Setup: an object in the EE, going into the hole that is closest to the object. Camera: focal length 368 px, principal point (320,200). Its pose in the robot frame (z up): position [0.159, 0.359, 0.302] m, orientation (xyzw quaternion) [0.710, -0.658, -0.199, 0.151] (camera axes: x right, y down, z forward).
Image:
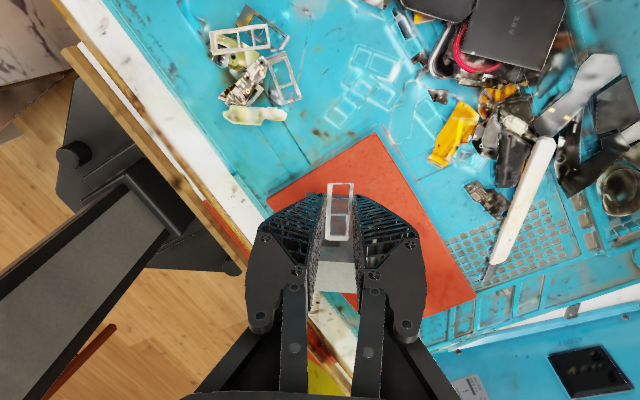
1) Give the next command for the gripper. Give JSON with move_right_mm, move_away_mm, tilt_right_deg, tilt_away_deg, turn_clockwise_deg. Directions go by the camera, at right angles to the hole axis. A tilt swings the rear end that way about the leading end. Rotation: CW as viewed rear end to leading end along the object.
{"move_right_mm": -6.0, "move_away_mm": 5.7, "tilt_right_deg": 1, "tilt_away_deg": -4, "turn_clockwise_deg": 3}

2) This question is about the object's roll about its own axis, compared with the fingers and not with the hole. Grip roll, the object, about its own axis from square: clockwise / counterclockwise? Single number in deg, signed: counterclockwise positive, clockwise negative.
+5

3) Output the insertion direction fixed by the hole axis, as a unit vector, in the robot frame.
[-1.00, 0.00, 0.00]

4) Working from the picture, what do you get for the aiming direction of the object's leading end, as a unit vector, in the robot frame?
[-1.00, -0.02, 0.08]

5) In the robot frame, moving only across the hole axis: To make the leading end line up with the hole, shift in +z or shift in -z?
-z

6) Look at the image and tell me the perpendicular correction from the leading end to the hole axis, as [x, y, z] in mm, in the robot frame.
[0.0, 6.0, -5.7]

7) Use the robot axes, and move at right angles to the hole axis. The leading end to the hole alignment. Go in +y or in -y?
+y
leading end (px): (336,239)
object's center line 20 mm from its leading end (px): (338,209)
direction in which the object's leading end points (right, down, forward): [-0.04, 0.91, 0.41]
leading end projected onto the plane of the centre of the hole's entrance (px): (335,249)
